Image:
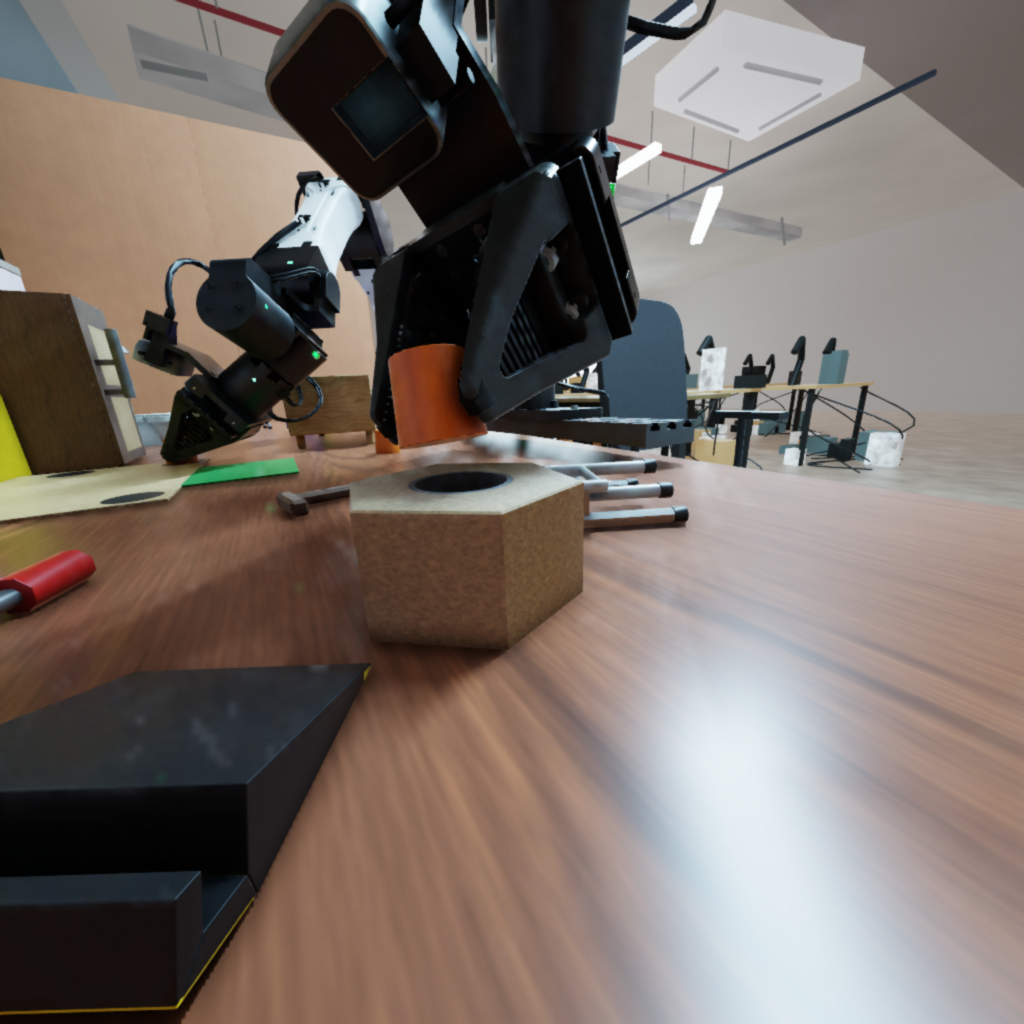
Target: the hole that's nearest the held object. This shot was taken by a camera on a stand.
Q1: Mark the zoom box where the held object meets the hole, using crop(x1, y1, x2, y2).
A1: crop(360, 310, 580, 530)
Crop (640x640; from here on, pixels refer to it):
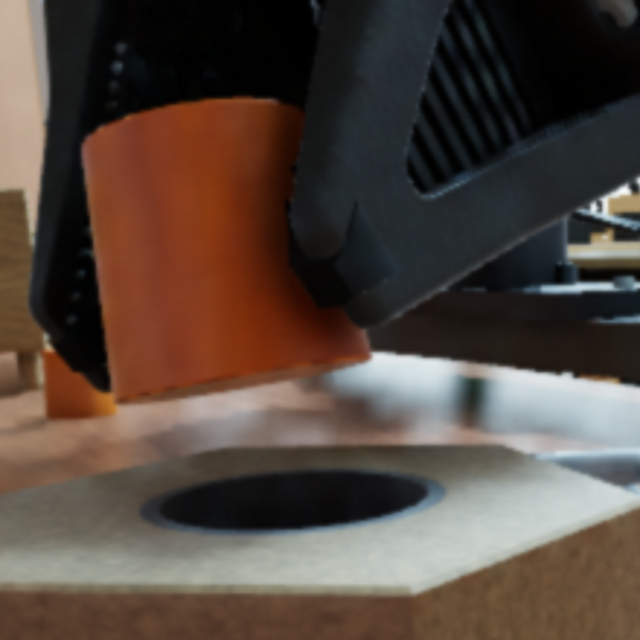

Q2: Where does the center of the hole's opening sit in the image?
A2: (294, 498)

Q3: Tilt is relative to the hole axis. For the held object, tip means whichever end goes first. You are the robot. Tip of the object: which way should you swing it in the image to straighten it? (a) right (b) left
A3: b

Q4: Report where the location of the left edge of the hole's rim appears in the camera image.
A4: (158, 507)

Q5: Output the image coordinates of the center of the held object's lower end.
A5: (245, 382)

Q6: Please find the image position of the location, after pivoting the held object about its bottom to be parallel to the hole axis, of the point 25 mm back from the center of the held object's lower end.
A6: (225, 152)

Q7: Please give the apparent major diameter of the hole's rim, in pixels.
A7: 269 px

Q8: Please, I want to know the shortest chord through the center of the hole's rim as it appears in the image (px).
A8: 56 px

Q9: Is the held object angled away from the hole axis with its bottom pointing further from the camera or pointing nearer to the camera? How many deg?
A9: nearer, 9°

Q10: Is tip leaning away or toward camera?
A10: toward

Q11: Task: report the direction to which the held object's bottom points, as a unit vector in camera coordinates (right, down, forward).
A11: [0.18, 0.97, 0.15]

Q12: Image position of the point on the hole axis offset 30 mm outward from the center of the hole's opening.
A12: (273, 228)

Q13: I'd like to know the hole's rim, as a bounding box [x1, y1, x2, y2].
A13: [158, 471, 426, 530]

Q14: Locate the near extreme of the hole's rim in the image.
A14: (299, 529)

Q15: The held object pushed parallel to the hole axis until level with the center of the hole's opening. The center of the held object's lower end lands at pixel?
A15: (255, 494)

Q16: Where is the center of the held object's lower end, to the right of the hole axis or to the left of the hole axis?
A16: left

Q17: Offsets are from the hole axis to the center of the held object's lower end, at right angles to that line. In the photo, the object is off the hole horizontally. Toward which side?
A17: The left side
